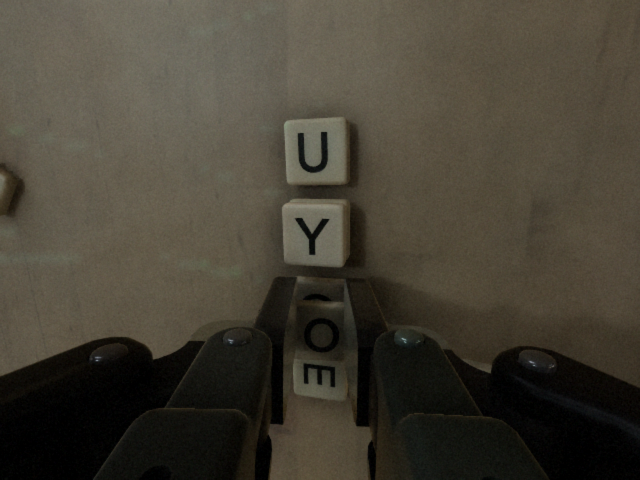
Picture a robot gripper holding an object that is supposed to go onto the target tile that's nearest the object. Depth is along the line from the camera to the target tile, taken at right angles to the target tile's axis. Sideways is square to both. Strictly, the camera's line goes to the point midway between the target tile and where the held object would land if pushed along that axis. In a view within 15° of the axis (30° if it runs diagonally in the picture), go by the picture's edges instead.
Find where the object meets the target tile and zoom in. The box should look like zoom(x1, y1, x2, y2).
zoom(240, 260, 370, 390)
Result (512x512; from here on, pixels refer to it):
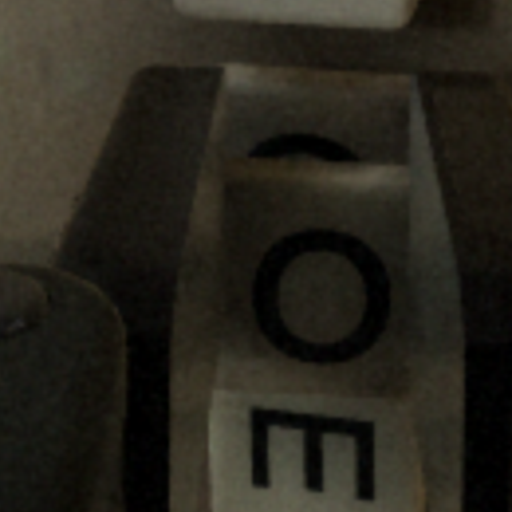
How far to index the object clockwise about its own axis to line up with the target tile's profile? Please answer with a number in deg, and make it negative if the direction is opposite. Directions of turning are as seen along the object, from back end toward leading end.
-3
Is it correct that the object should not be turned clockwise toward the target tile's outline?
Yes
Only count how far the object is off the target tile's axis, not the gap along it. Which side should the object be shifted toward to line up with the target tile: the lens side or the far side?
the lens side
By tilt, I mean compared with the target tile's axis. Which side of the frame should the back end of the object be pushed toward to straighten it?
Left
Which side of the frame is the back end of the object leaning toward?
Right
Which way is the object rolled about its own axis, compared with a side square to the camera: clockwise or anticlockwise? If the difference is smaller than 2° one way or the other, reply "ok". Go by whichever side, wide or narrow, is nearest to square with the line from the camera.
Anticlockwise
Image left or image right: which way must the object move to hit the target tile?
Image left
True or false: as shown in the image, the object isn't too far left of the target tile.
True
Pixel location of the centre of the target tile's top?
x=307, y=193
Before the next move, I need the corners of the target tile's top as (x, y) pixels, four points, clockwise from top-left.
x=192, y=77, x=421, y=92, x=421, y=309, x=201, y=287
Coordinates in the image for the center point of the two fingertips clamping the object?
x=320, y=196
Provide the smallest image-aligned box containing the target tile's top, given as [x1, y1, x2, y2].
[192, 77, 421, 309]
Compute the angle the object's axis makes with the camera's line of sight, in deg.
29°
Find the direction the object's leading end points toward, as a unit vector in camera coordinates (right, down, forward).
[0.05, -0.24, 0.97]
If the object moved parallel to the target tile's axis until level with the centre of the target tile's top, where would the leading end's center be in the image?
x=327, y=250
